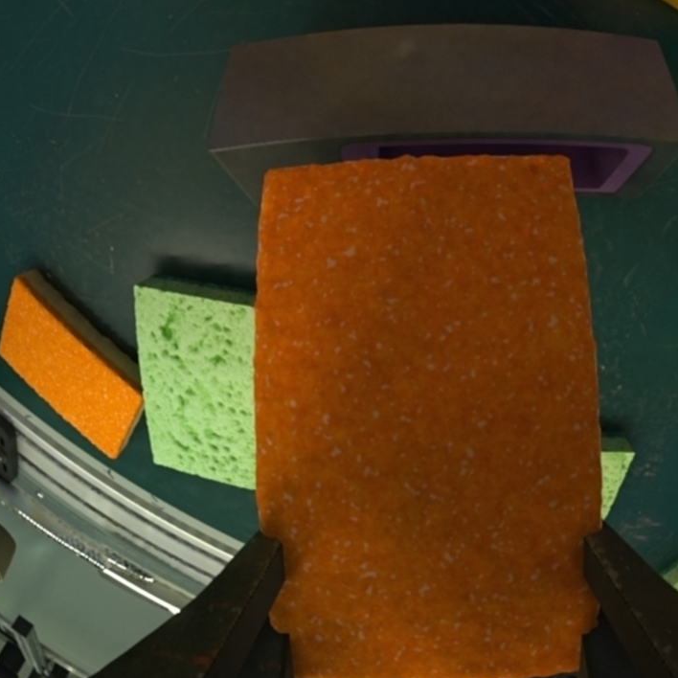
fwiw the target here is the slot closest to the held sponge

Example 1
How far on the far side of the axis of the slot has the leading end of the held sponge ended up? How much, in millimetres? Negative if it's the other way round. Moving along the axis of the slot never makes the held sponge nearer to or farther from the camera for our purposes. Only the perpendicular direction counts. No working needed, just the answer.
-24.4
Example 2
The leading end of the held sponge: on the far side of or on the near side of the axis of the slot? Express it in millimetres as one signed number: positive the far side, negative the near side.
-24.4
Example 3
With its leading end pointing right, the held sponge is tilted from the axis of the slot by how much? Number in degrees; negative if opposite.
0
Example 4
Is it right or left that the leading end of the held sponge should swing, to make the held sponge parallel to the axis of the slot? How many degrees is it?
0 degrees
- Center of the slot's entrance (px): [498, 167]
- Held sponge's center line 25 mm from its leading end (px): [420, 276]
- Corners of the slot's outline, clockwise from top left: [364, 147], [632, 148], [601, 188], [375, 191]
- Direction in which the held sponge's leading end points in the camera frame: [-0.04, -0.98, 0.21]
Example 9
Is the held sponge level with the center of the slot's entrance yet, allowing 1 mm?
No
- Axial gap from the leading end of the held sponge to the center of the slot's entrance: 13.7 mm
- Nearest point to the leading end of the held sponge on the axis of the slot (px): [502, 209]
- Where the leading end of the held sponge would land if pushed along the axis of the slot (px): [414, 127]
